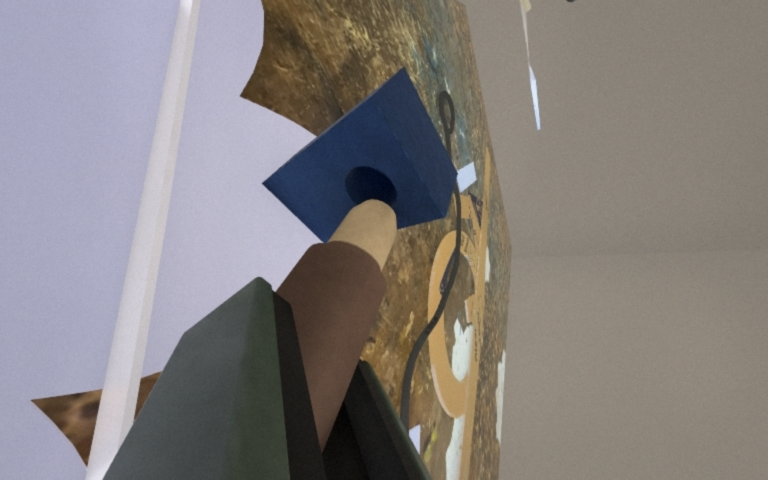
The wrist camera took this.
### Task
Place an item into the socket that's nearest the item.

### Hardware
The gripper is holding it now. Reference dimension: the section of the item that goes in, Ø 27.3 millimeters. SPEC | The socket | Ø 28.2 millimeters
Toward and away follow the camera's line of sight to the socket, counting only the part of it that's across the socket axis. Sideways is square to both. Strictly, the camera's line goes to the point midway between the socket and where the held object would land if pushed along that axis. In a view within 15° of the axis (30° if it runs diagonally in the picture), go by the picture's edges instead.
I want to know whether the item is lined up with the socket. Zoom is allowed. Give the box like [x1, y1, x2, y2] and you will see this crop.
[230, 150, 500, 420]
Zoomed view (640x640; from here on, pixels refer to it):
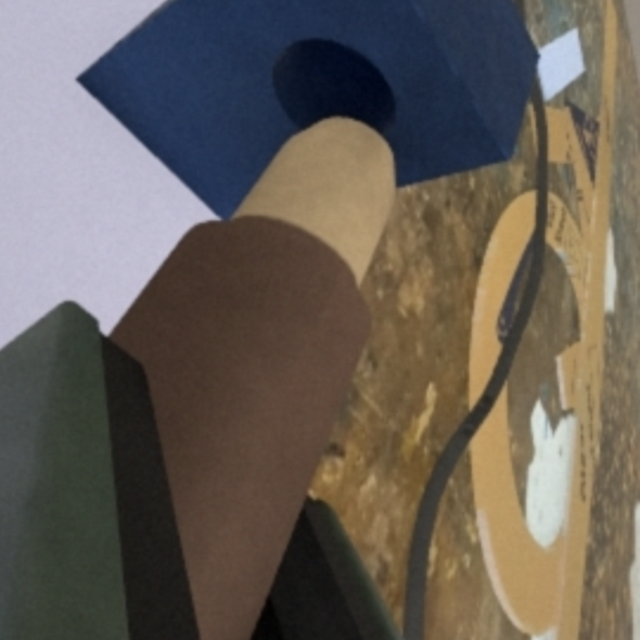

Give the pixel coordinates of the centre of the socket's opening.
[332, 98]

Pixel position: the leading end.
[353, 149]

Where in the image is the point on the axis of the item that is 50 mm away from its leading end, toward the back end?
[230, 372]

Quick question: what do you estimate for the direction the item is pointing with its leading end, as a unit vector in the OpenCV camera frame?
[0.35, -0.73, 0.59]

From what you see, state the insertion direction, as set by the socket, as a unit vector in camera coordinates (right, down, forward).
[0.35, -0.72, 0.60]

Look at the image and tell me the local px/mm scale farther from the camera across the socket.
3.4

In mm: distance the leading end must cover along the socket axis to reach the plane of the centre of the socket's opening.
10 mm

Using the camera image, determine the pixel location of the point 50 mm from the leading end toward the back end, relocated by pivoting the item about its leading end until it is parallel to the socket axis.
[231, 371]

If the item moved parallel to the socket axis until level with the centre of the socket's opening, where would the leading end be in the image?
[371, 117]

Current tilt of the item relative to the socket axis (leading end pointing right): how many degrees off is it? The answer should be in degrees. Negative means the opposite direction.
0

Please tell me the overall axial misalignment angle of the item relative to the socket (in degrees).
1 deg
